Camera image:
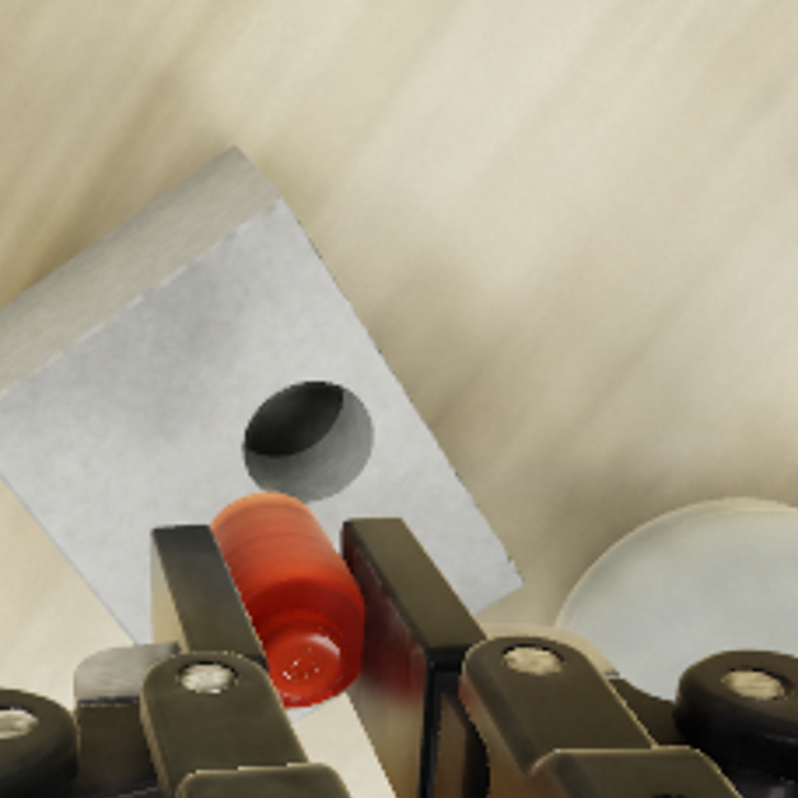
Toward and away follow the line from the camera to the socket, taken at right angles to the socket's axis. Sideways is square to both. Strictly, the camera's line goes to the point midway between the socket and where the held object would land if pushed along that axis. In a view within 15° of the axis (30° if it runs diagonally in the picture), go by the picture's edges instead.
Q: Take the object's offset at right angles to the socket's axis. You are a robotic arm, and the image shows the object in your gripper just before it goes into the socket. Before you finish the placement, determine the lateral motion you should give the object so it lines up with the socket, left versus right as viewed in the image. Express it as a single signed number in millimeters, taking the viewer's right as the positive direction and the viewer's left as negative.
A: +12 mm
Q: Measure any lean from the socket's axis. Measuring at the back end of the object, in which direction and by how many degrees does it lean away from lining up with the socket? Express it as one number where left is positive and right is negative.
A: +3°
